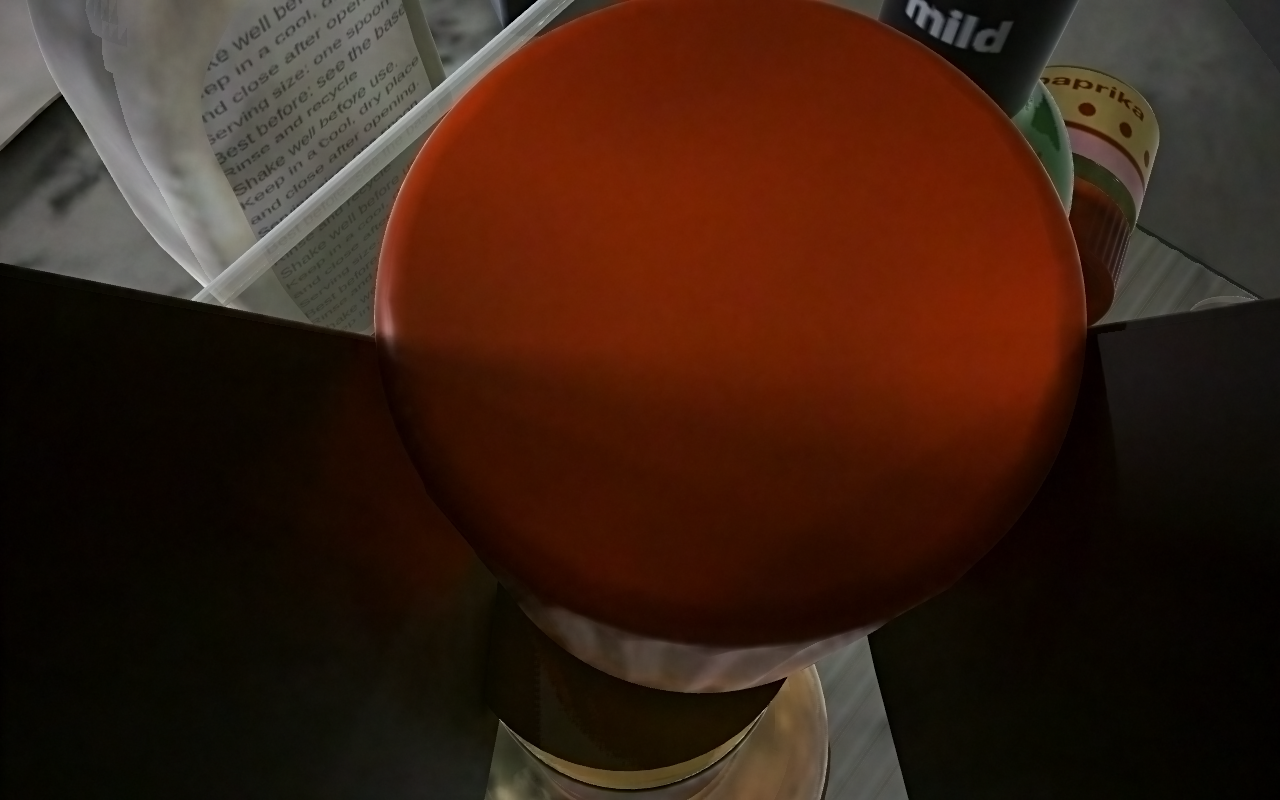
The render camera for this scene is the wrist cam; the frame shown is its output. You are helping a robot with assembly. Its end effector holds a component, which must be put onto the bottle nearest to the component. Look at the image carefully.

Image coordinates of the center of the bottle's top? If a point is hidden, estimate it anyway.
(628, 577)

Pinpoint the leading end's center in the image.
(697, 457)

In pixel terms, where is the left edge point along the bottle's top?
(446, 569)

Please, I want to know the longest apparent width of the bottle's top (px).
364 px

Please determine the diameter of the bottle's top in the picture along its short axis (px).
356 px

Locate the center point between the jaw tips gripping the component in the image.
(671, 425)

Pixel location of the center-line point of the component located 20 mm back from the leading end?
(728, 291)

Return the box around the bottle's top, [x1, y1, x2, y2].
[448, 411, 810, 770]

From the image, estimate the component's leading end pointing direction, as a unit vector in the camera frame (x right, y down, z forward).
[0.00, 0.33, 0.94]

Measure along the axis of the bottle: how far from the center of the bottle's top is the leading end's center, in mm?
Unclear from nearly end-on: about 4 to 15 mm. A side view would settle it.

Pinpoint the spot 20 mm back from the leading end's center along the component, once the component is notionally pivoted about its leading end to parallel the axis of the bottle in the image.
(723, 247)

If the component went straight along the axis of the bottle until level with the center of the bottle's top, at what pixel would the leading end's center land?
(692, 497)

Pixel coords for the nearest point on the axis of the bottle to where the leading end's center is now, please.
(625, 545)

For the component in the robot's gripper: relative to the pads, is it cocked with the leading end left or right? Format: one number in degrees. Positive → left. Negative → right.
0.9

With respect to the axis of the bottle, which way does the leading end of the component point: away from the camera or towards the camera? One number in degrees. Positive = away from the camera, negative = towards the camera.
4.9

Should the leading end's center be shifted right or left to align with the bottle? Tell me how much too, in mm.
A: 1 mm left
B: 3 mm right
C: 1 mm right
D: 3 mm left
D

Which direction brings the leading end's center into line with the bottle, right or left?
left

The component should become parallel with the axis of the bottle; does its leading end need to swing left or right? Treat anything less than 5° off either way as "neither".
neither

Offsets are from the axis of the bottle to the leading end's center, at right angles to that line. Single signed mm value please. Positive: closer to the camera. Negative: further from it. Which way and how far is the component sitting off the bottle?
-5

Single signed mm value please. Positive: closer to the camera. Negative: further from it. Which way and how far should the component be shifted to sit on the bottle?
5
